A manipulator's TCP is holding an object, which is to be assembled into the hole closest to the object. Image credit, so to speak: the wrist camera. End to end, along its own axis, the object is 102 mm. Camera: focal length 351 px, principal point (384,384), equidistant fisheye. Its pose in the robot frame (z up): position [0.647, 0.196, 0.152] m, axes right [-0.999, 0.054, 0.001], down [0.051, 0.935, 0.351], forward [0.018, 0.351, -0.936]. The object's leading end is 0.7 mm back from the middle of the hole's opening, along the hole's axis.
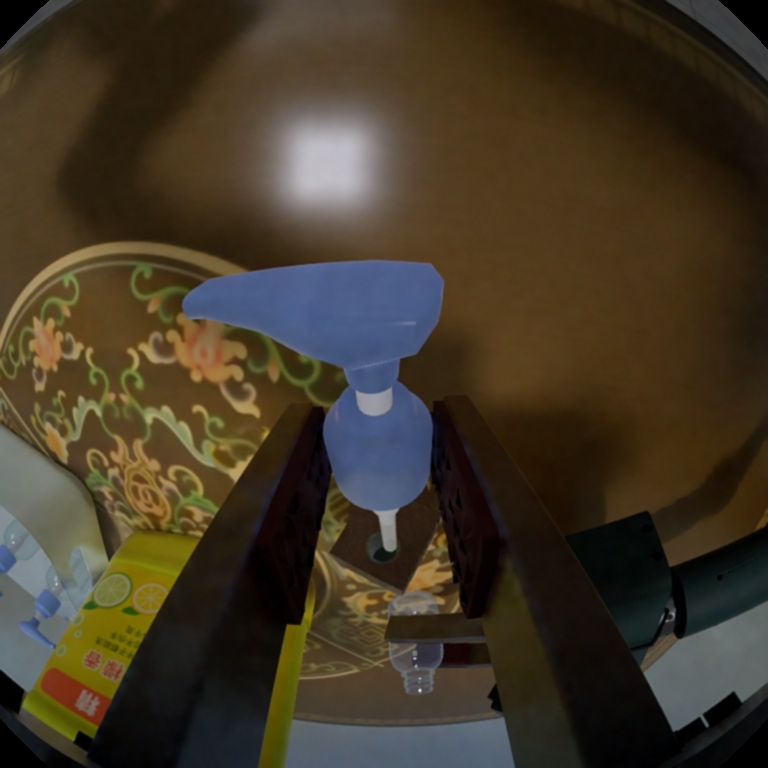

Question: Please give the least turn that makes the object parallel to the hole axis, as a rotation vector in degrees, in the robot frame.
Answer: [-5, 0, 0]
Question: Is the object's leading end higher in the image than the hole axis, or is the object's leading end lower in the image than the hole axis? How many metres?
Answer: Higher, 0.0006 m
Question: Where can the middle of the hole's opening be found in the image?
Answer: (383,547)
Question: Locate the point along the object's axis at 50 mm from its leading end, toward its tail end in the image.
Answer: (383,482)
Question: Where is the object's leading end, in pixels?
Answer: (390,545)
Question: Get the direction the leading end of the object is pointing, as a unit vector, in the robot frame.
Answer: [0.00, 0.90, -0.44]
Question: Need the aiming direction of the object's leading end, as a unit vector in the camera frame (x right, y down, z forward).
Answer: [0.05, 0.68, 0.73]
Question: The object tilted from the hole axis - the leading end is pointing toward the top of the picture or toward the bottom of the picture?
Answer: Down
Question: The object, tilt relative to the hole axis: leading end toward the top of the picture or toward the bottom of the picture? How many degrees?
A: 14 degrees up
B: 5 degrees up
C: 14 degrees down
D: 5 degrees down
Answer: D
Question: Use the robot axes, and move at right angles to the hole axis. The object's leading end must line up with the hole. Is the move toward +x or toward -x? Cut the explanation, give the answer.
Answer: +x
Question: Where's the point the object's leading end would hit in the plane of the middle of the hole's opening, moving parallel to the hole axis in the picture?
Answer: (390,545)
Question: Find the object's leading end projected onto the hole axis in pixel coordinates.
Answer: (382,547)
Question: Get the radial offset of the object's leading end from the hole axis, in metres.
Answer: 0.0027 m
